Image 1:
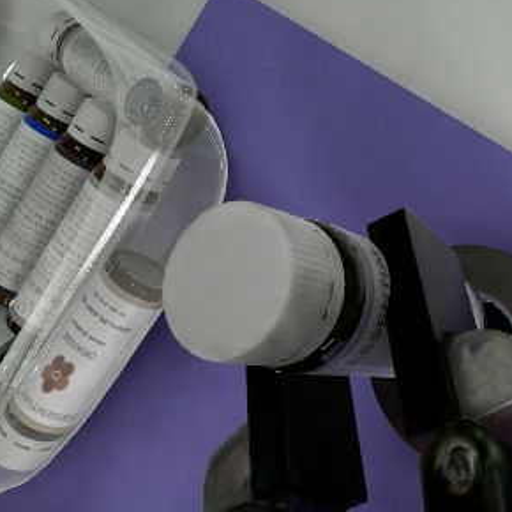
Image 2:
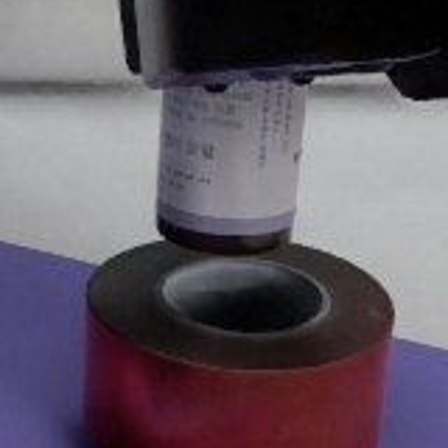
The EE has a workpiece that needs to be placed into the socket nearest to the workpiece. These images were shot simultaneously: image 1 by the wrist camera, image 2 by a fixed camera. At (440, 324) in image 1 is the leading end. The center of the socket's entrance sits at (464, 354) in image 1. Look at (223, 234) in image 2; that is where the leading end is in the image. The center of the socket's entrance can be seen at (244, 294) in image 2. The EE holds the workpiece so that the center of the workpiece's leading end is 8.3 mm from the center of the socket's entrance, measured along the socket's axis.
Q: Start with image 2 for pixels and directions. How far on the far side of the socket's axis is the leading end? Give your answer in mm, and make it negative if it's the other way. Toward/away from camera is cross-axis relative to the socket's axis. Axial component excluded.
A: +5.6
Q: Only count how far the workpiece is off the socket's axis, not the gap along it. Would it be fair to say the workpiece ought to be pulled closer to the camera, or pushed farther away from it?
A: pulled
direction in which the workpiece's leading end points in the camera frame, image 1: [0.40, 0.27, 0.88]
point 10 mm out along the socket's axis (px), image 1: (448, 354)
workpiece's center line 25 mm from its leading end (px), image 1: (393, 314)
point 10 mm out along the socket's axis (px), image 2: (249, 239)
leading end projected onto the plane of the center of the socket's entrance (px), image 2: (220, 278)
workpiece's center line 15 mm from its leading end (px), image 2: (230, 148)
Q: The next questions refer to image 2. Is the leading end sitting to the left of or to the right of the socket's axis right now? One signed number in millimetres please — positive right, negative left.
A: -4.3
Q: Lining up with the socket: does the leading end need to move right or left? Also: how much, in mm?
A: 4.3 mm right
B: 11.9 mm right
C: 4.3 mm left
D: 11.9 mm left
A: A
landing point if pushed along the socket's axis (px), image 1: (453, 325)
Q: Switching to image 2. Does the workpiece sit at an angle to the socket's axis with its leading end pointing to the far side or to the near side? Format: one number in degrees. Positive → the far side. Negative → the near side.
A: -3
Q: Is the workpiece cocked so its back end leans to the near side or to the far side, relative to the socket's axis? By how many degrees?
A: 3° to the far side
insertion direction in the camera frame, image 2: [-0.08, 0.91, 0.40]
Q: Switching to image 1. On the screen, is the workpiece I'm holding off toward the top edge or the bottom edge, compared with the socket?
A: top
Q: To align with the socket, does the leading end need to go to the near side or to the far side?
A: near side
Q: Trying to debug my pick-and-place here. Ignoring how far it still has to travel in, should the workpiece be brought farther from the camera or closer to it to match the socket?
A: Closer
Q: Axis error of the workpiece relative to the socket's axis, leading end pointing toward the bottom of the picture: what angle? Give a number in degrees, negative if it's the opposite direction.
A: +3
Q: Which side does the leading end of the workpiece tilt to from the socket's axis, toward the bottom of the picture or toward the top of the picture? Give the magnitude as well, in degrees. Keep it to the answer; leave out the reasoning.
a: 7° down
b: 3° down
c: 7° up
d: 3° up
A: b
